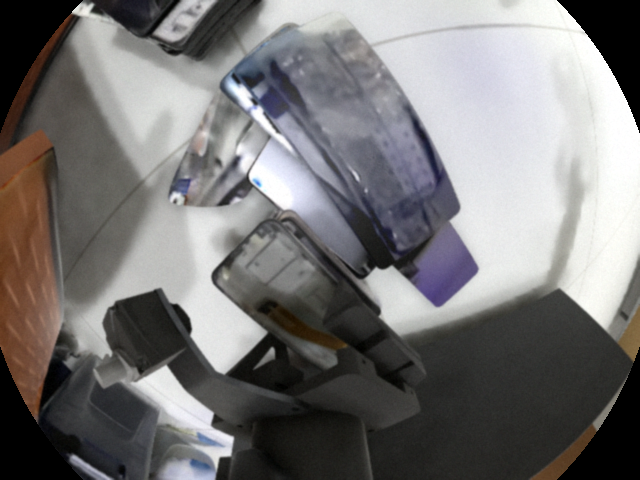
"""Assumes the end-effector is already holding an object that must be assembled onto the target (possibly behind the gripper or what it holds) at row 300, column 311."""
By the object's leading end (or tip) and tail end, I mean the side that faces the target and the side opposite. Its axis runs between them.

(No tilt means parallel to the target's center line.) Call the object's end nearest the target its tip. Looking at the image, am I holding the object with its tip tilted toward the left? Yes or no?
No
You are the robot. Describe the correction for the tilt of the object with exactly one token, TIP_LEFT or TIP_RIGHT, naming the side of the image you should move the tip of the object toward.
TIP_LEFT
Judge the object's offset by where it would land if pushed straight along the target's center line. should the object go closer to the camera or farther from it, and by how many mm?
closer to the camera, 4.2 mm
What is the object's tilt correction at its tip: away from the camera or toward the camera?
The tip needs 4° toward the camera.
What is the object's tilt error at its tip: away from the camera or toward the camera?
The tip is off by 4° away from the camera.
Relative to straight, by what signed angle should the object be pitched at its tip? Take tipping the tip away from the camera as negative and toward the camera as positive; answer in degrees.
+4°
